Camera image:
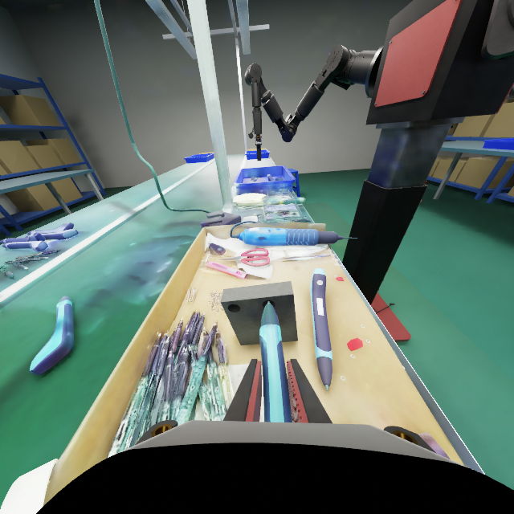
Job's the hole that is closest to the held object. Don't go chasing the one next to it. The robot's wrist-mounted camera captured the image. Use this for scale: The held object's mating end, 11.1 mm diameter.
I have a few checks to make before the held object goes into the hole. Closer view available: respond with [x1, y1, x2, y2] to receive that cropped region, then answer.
[230, 260, 330, 360]
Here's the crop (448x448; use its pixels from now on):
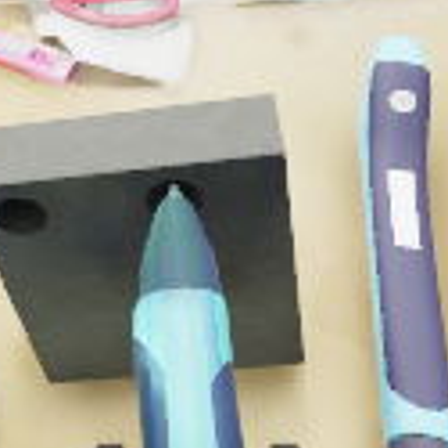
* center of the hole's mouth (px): x=174, y=200
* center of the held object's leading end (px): x=173, y=185
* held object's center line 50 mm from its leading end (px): x=182, y=407
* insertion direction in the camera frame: [0.02, -0.58, 0.81]
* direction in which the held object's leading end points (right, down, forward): [0.02, -0.64, 0.77]
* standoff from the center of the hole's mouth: 3.8 mm
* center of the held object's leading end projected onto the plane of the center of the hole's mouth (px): x=173, y=173

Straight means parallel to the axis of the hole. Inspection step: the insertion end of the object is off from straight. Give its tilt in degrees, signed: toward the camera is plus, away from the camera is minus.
4.1°

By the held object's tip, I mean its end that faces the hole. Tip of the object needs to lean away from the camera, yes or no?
Yes

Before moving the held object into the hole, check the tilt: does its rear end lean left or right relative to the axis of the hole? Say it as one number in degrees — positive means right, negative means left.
-0.2

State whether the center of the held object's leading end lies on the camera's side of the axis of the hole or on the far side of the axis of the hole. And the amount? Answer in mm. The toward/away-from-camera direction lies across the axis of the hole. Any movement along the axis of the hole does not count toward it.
camera's side, 9.9 mm
